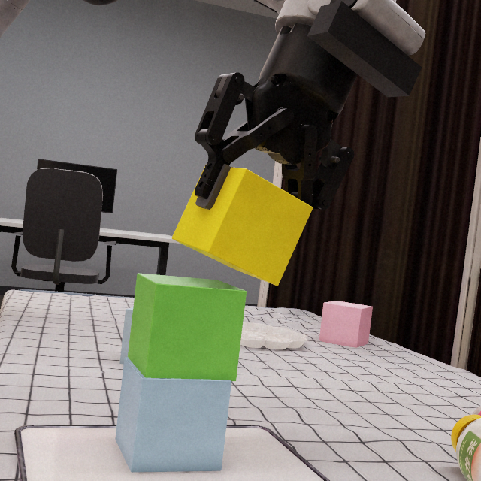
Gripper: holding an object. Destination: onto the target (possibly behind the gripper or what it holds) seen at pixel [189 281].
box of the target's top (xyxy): [136, 272, 247, 290]
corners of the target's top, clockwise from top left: (136, 272), (218, 279), (247, 290), (156, 283)
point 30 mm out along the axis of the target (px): (194, 243)
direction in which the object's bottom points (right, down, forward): [-0.41, 0.91, -0.08]
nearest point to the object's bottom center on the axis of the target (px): (192, 259)
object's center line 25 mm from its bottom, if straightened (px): (226, 231)
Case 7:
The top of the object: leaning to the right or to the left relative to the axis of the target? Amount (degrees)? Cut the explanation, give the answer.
right, 18°
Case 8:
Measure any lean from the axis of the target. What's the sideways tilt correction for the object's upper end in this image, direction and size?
Left, 18°
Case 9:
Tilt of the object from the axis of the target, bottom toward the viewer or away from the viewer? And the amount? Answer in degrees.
toward, 6°
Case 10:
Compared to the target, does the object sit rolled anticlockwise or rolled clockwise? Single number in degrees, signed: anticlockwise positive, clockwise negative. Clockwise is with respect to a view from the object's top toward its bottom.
10
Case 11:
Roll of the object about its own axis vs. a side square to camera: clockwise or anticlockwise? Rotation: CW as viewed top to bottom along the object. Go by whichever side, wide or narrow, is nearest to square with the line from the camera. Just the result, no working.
anticlockwise
